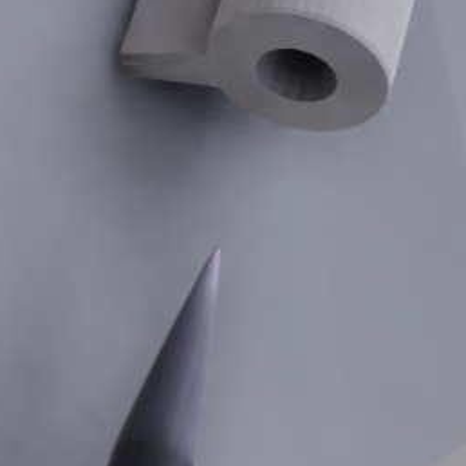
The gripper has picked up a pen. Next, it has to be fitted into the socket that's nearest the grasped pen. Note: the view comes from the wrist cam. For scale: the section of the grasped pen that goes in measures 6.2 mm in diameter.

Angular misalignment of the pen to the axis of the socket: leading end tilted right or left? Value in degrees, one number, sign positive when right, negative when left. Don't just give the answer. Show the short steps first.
Leading end at [216, 249]
20 mm back along its center line: [168, 411]
If it were straight, that would be at [168, 411]
The difference has a component of 0.1 px left
At about 9.39 px/mm, that's 0.1 / 9.39 = 0.0 mm
Its rear end leans asin(0.0 / 20) = 0° that way
Answer: 0
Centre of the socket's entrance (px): [296, 76]
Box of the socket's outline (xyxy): [256, 48, 336, 102]
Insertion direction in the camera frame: [0.27, -0.91, 0.32]
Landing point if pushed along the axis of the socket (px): [271, 66]
